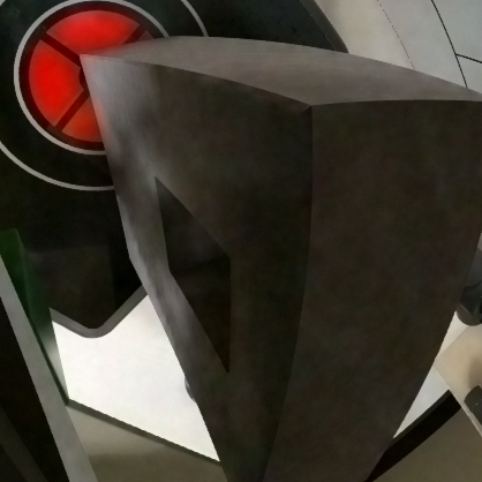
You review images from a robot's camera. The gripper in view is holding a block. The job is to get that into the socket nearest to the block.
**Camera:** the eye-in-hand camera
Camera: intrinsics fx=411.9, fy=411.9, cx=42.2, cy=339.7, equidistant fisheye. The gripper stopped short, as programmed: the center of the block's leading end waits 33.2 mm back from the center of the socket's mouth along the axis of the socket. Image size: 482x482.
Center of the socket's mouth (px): [191, 265]
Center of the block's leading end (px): [41, 308]
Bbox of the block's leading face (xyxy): [15, 224, 72, 406]
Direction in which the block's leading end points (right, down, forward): [0.94, -0.32, -0.12]
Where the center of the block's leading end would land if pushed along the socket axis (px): [183, 268]

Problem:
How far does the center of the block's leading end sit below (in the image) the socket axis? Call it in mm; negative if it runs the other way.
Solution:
0

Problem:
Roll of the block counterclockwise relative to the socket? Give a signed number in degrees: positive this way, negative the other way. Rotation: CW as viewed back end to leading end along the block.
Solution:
0

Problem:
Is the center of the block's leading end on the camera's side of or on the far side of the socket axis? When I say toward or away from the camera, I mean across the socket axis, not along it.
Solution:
Far side

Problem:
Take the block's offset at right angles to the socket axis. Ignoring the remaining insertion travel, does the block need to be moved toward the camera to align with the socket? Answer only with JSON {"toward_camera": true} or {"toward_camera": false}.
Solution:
{"toward_camera": true}

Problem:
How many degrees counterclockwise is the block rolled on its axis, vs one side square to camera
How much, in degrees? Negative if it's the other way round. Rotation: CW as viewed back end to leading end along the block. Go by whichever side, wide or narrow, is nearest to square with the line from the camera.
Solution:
-35

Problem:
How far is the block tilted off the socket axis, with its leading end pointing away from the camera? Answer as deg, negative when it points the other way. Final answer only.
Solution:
1

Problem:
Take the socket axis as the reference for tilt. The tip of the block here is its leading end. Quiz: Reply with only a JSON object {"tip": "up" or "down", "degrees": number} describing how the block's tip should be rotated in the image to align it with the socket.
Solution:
{"tip": "down", "degrees": 3}
